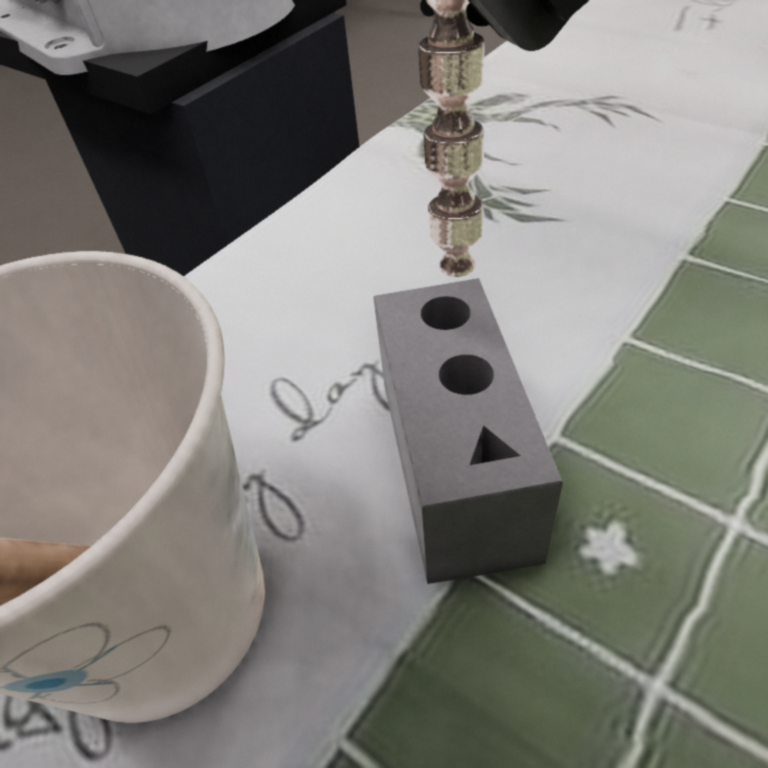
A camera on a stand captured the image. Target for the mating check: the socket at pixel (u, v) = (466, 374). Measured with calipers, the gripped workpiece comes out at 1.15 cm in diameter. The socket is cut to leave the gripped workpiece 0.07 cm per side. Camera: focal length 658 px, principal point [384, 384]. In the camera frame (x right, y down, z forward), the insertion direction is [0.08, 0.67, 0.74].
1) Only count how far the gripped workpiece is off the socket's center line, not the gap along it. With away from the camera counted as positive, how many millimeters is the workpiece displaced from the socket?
12 mm
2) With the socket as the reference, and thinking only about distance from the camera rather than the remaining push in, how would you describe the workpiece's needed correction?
Closer to the camera
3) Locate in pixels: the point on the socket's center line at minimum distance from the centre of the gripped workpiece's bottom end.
[467, 302]
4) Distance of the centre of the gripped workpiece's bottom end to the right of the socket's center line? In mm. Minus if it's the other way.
-2
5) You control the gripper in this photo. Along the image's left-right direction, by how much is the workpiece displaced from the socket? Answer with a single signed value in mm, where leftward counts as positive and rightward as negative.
+2 mm
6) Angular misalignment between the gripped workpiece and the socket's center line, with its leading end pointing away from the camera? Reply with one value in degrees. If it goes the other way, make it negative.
-4
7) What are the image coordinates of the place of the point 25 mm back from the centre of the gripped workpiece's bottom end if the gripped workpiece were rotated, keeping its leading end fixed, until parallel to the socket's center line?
[457, 166]
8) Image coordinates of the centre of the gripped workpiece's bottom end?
[457, 267]
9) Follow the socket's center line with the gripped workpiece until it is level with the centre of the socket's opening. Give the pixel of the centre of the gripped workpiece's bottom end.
[457, 339]
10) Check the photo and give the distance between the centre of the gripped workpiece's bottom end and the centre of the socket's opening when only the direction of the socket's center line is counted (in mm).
23
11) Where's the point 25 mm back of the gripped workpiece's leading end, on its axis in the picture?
[454, 162]
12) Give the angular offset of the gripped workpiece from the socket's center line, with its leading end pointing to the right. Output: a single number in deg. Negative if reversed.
1
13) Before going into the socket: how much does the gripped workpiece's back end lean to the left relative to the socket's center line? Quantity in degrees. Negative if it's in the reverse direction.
1
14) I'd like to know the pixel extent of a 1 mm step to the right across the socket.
4.2
